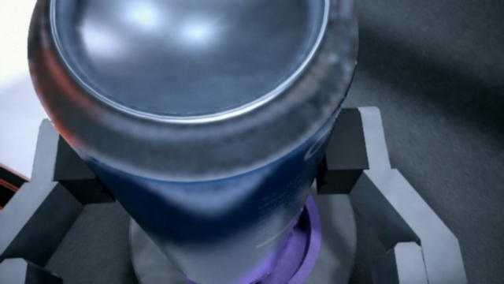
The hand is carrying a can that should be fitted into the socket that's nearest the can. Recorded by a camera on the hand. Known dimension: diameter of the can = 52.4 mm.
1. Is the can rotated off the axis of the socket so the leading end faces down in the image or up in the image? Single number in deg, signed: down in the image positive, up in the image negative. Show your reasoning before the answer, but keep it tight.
Leading end at (226, 223)
50 mm back along its center line: (220, 183)
If it were straight, that would be at (234, 186)
The difference has a component of 3.1 px up in the image
At about 3.14 px/mm, that's 3.1 / 3.14 = 1.0 mm
Its back end leans asin(1.0 / 50) = 1° that way, so its leading end points down in the image
Final answer: +1

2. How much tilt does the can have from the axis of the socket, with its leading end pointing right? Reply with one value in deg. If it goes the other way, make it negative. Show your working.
Leading end at (226, 223)
50 mm back along its center line: (220, 183)
If it were straight, that would be at (234, 186)
The difference has a component of 14.1 px left
At about 3.27 px/mm, that's 14.1 / 3.27 = 4.3 mm
Its back end leans asin(4.3 / 50) = 5° that way, so its leading end points right
Final answer: +5
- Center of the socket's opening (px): (245, 227)
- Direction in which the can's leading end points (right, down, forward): [-0.01, 0.40, 0.92]
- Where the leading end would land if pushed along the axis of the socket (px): (225, 230)
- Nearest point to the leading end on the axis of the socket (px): (248, 219)
